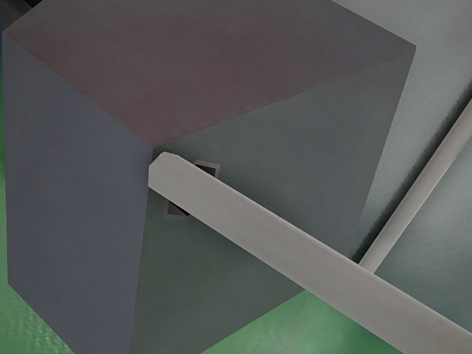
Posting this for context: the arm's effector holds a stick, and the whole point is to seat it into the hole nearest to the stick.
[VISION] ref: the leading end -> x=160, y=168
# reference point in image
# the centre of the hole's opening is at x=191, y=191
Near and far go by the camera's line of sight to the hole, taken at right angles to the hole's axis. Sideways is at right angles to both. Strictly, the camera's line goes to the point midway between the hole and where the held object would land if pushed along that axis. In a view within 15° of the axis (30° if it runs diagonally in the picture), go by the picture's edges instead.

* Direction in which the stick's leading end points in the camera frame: [-0.72, -0.46, 0.51]
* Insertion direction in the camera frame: [-0.69, -0.54, 0.49]
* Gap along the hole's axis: 2 mm
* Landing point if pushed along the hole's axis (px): x=149, y=160

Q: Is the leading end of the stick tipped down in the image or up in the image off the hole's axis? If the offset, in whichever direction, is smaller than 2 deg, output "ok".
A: Down

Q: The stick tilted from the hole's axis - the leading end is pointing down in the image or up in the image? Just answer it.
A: Down

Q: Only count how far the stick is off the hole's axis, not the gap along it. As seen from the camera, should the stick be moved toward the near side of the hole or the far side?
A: far

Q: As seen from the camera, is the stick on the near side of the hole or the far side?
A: near
